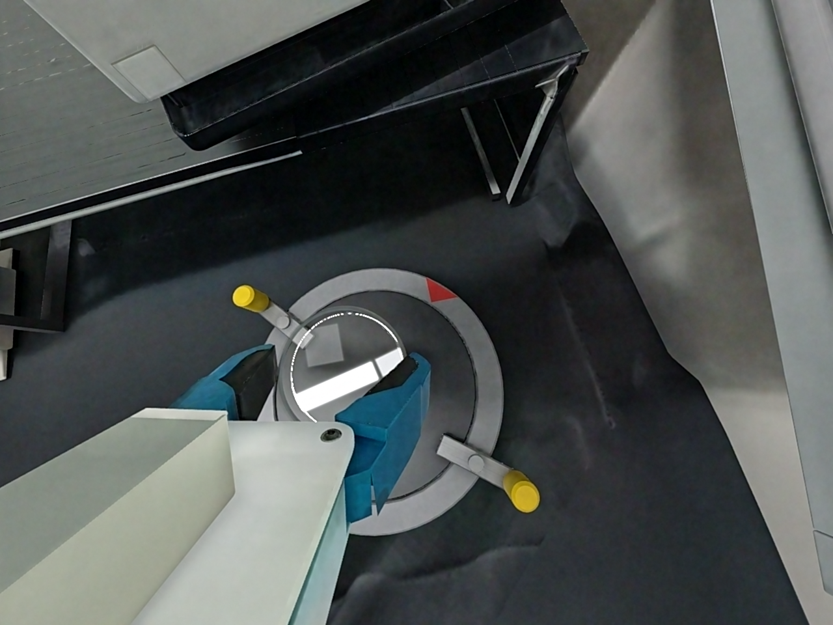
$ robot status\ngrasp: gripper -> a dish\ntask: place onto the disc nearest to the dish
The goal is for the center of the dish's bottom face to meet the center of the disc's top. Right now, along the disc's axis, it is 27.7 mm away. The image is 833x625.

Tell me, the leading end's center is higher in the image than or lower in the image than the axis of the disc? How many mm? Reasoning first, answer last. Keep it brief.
Leading end at (346, 370), disc at (374, 386)
Gap along the axis ≈ 27.7 mm
Pushed straight on, it lands at (357, 371)
Its miss has a component of 15.4 px toward the top of the picture
Scale that way ≈ 1.21 px/mm
Offset = 15.4 / 1.21 = 12.7 mm
=> higher, 12.7 mm
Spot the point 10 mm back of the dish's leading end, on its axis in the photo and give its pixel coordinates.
(342, 371)
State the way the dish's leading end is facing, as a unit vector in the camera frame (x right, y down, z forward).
[0.08, 0.14, 0.99]
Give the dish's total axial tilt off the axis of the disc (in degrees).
5°
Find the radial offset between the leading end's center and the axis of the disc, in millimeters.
19.8 mm
